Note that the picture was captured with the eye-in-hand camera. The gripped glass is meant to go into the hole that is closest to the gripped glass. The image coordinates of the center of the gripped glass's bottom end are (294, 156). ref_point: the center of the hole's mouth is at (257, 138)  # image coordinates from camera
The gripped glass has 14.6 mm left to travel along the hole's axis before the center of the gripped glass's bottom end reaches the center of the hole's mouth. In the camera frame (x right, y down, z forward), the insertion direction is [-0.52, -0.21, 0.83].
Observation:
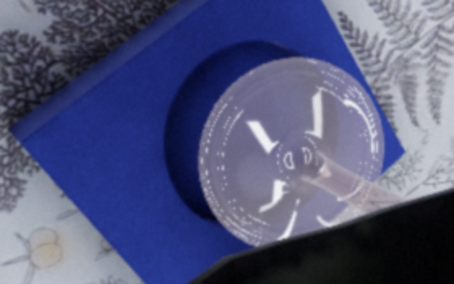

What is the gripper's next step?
Swing the gripped glass's tail end 3 deg up in the image and 8 deg farther from the camera, pivoting on its leading end. Move the gripped glass 1 mm up in the image and 9 mm closer to the camera. Then slide it straight in.
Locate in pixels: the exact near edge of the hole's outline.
(171, 103)
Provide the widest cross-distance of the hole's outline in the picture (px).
193
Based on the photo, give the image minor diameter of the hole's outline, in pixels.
171
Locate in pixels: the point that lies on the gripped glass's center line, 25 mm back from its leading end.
(321, 171)
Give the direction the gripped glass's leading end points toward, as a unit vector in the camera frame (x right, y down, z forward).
[-0.39, -0.22, 0.90]
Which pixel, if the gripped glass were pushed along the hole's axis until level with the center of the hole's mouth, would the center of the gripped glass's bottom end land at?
(275, 148)
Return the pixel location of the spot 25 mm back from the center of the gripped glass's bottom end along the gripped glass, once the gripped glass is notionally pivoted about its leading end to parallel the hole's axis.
(331, 171)
